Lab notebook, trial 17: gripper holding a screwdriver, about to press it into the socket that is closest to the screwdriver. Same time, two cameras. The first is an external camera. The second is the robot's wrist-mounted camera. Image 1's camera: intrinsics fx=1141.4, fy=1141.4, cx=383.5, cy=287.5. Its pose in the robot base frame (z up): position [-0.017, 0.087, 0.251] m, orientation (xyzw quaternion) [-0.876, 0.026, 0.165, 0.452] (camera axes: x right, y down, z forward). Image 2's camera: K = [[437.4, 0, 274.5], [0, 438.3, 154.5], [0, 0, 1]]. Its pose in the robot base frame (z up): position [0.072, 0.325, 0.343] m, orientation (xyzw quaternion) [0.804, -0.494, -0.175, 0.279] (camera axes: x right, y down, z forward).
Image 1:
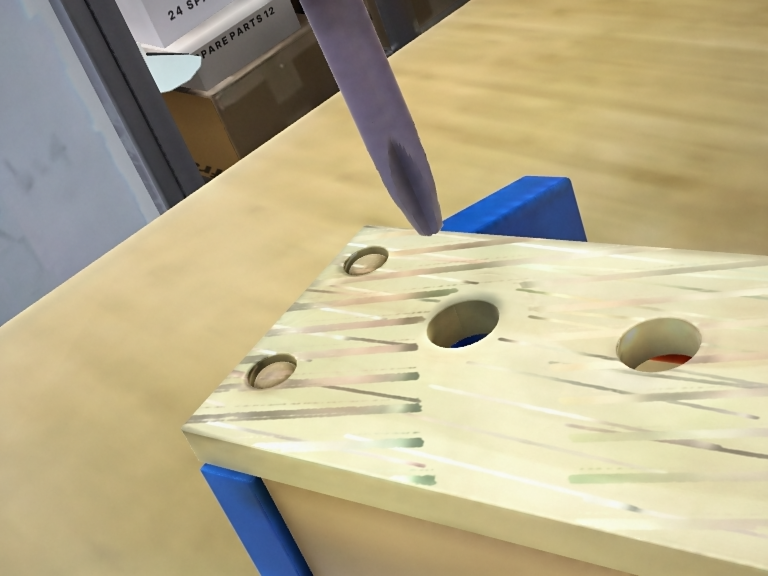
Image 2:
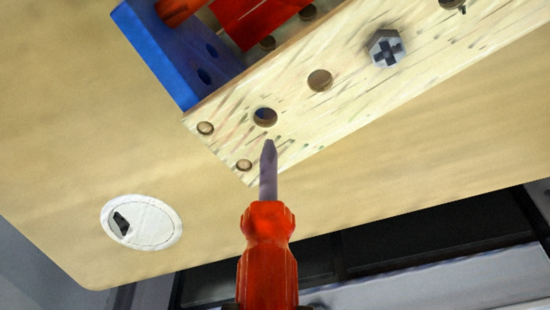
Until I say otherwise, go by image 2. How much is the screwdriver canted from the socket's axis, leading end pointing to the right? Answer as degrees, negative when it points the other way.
0

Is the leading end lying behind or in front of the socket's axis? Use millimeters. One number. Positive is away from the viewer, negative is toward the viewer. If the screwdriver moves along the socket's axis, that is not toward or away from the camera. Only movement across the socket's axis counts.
0

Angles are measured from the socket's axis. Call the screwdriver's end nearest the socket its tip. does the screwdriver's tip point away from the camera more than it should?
no

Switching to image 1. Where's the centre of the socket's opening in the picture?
(462, 322)

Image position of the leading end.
(431, 230)

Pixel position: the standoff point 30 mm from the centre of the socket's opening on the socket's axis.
(417, 197)

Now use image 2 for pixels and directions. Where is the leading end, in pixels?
(269, 141)

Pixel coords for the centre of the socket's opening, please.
(265, 117)

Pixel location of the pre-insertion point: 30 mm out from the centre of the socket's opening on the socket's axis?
(264, 147)

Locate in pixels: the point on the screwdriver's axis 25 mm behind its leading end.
(268, 172)

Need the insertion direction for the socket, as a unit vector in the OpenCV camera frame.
[0.00, -0.62, 0.78]

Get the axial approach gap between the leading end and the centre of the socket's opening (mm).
24 mm

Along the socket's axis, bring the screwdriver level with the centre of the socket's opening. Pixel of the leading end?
(269, 117)

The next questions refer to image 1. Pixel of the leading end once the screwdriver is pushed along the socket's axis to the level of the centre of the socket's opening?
(467, 328)

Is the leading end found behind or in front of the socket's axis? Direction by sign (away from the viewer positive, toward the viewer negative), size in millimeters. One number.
-2

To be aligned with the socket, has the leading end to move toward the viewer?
no
